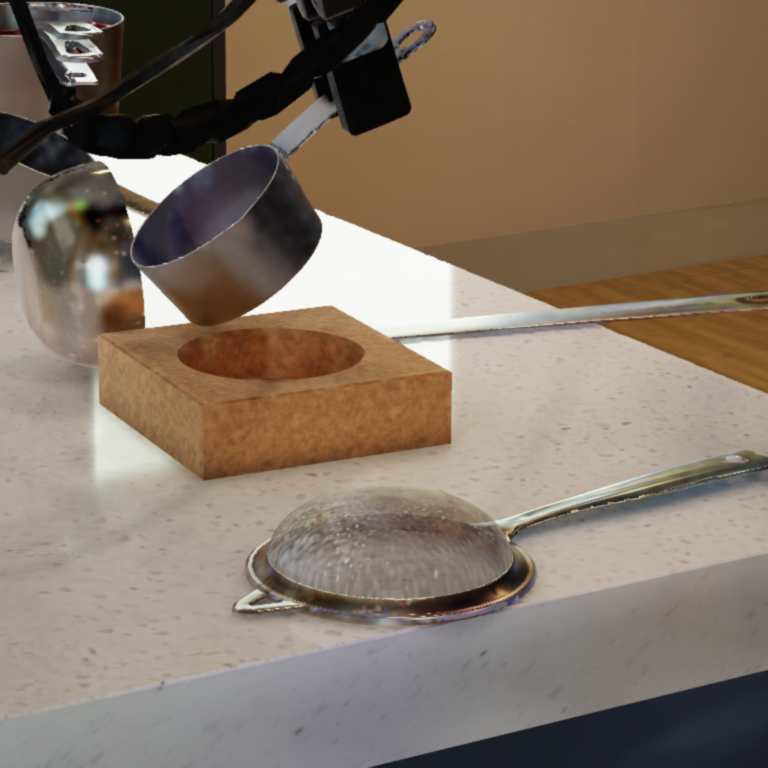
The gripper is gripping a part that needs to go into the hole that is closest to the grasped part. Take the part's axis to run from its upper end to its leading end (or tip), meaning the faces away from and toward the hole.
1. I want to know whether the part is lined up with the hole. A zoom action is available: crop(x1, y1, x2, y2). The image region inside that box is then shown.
crop(70, 60, 440, 430)
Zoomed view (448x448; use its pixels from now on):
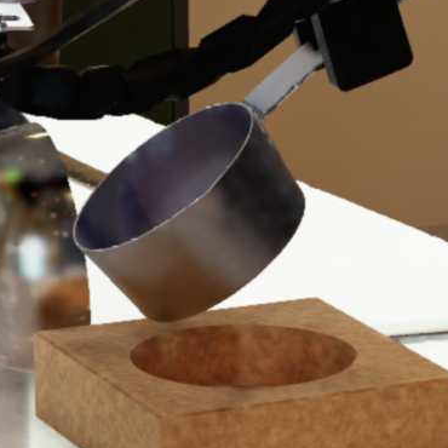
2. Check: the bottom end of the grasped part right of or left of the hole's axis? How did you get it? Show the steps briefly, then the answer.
Leading end at (225, 255), hole at (243, 355)
Gap along the axis ≈ 21.5 mm
Pushed straight in, it lands at (225, 337)
Its miss has a component of 18.2 px left
Scale that way ≈ 3.95 px/mm
Offset = 18.2 / 3.95 = 4.6 mm
So: Left
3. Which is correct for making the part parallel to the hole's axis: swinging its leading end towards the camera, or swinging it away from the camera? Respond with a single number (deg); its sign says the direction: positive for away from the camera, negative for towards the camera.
-12
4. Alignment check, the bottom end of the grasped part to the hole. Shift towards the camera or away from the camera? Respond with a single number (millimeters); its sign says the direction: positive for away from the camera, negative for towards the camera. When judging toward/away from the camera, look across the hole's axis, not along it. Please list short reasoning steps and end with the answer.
Leading end at (225, 255), hole at (243, 355)
Gap along the axis ≈ 21.5 mm
Pushed straight in, it lands at (225, 337)
Its miss has a component of 18.2 px away from the camera
Scale that way ≈ 1.1 px/mm
Offset = 18.2 / 1.1 = 16.5 mm
So: -16.5
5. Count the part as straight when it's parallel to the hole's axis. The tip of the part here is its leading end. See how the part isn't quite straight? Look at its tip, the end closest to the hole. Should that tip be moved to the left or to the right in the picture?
Left
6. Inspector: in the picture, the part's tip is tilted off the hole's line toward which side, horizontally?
Right
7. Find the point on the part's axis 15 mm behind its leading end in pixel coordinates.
(190, 212)
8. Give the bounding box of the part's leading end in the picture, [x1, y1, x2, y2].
[143, 187, 308, 325]
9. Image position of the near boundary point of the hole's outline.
(244, 388)
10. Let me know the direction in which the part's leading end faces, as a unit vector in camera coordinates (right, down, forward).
[0.56, 0.72, 0.42]
